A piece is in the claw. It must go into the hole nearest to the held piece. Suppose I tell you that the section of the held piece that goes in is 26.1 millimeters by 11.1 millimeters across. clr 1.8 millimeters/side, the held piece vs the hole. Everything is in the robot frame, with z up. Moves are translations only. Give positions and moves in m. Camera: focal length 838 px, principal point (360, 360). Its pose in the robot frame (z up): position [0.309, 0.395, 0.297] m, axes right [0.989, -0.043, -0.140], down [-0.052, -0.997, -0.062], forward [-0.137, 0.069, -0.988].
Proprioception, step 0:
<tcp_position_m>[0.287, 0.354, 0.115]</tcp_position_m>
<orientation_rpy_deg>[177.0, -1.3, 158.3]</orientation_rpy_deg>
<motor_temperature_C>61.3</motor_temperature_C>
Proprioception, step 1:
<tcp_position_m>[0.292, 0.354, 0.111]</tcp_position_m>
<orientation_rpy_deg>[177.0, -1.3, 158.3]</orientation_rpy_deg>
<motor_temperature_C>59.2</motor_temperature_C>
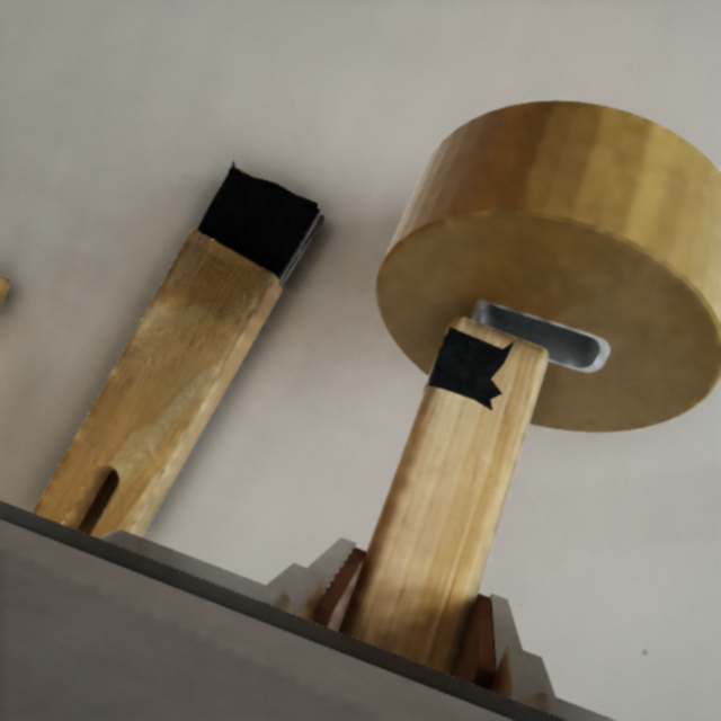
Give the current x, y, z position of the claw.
[0.292, 0.354, 0.111]

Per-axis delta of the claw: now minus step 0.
[0.005, 0.000, -0.004]
